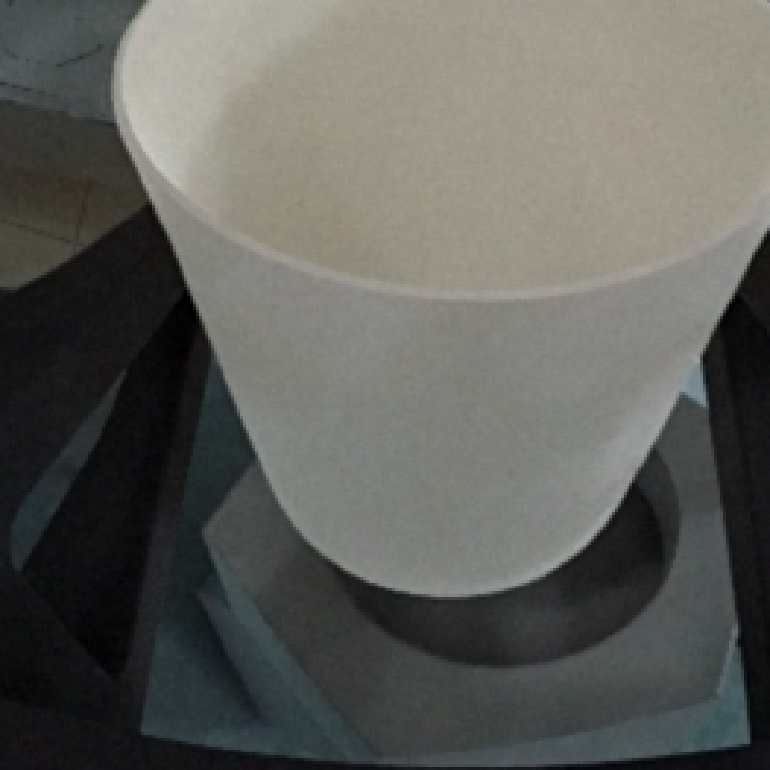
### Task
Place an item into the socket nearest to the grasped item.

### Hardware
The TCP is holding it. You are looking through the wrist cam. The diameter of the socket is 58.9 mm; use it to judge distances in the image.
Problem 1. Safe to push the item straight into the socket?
Not yet. Move the item 9.0 mm to the right and 4.0 mm away from the viewer. Then slide it straight in.
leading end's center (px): (447, 452)
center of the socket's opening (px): (501, 509)
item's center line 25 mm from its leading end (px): (453, 350)
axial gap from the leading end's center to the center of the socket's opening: 24.1 mm
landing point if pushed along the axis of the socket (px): (443, 525)
